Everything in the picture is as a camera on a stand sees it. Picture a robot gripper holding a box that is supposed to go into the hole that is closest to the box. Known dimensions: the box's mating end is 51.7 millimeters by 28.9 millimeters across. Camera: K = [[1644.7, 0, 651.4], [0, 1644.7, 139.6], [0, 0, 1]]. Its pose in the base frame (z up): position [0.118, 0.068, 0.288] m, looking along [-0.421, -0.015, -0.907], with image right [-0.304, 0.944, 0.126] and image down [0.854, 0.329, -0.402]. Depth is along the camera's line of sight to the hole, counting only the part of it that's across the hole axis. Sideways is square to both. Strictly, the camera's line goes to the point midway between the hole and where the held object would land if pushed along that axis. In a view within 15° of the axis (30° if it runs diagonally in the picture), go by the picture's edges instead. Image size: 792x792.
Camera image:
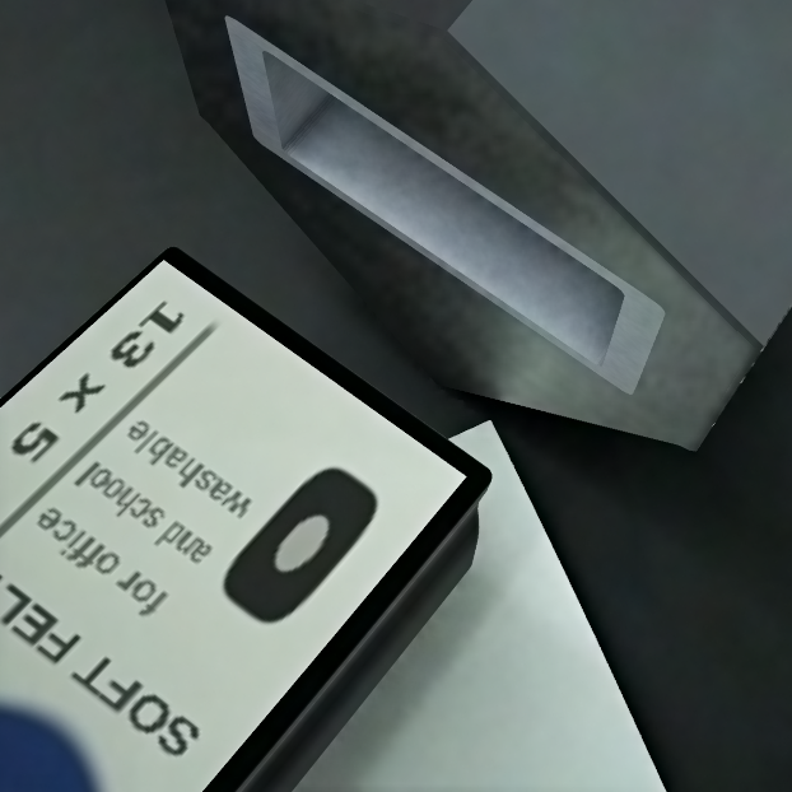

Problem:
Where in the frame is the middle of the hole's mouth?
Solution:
[440, 216]

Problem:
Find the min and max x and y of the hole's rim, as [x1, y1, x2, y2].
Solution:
[261, 47, 627, 368]

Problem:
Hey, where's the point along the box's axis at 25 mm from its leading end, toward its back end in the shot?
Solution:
[193, 548]

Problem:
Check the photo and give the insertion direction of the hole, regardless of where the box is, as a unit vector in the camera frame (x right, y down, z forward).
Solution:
[0.55, -0.74, 0.40]

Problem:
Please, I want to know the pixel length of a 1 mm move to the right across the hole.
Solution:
7.6

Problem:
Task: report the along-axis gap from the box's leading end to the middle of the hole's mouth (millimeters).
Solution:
27

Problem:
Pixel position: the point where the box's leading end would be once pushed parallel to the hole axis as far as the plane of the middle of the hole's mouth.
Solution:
[450, 249]

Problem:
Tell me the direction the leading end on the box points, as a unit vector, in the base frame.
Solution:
[-0.93, 0.31, -0.21]

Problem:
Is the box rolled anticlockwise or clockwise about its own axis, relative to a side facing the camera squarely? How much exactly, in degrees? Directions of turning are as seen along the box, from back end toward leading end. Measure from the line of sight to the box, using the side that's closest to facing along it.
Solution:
17 deg anticlockwise

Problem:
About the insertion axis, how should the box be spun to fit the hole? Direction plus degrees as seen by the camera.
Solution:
CW 4°

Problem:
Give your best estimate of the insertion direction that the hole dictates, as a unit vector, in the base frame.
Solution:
[-0.96, 0.27, 0.00]

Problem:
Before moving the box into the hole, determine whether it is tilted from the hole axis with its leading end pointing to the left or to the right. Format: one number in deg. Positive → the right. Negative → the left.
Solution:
5

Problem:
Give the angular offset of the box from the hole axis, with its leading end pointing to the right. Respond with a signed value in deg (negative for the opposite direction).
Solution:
5

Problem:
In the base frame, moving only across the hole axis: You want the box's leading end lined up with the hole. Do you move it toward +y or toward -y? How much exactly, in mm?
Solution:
2 mm -y

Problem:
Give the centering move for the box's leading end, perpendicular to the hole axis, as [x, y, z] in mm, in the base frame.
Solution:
[-0.5, -1.8, 9.9]

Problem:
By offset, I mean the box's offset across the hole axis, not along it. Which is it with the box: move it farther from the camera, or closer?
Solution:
Move it closer to the camera, 9 mm.

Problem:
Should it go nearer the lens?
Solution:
Yes

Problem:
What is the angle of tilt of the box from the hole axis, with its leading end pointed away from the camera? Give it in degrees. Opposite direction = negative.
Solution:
11
